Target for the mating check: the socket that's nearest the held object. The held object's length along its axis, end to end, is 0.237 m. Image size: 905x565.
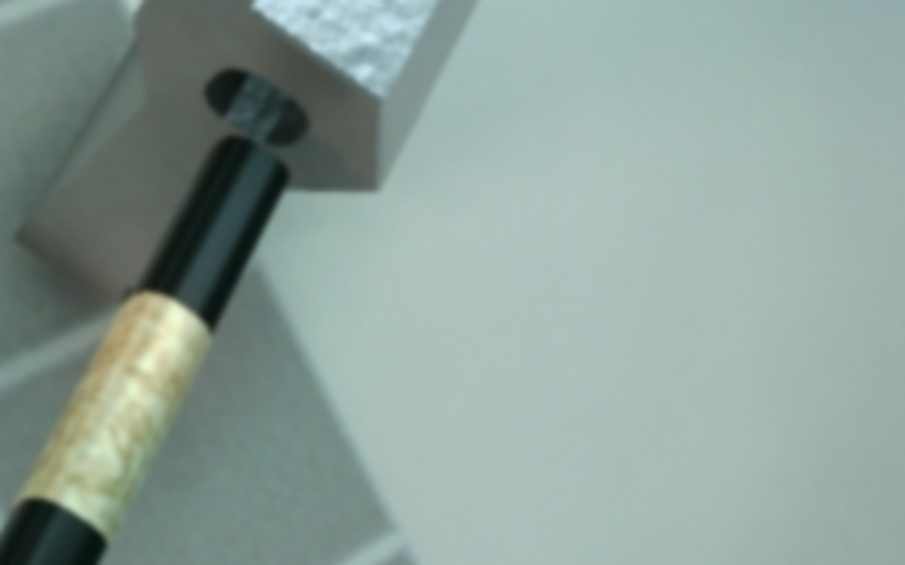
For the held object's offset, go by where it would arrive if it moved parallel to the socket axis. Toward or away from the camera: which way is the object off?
Toward the camera
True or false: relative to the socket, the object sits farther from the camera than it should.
False
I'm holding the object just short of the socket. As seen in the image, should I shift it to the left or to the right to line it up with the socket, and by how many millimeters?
To the left, 1.9 mm
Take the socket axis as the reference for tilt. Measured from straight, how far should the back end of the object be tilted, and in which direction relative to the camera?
10°, away from the camera
